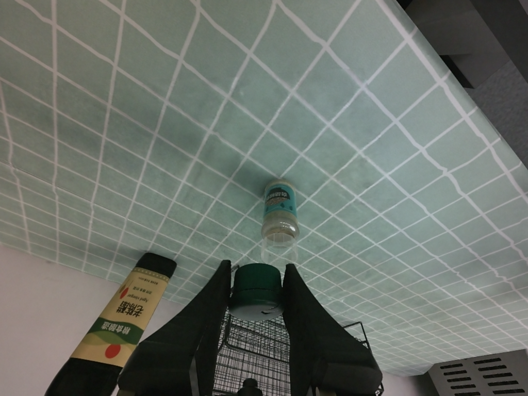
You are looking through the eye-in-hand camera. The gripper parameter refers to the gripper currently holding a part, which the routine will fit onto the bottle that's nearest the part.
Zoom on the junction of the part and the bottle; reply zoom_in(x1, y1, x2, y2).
zoom_in(210, 200, 340, 330)
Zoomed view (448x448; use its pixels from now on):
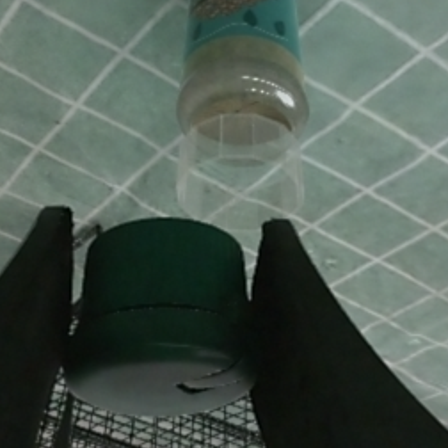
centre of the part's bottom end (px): (165, 257)
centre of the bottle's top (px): (240, 196)
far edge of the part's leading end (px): (166, 293)
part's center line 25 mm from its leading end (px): (163, 392)
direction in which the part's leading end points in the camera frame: [-0.01, -0.65, 0.76]
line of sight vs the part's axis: 63°
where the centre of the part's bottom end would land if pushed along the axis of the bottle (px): (174, 173)
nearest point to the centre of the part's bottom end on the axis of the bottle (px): (240, 281)
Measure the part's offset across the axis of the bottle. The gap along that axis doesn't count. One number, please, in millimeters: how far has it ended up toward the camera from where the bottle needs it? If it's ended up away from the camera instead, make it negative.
+7.1 mm
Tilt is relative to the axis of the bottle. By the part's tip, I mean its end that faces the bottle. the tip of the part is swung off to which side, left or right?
left
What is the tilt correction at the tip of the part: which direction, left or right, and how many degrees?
Right, 5°
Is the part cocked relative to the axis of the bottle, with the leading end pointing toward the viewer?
yes
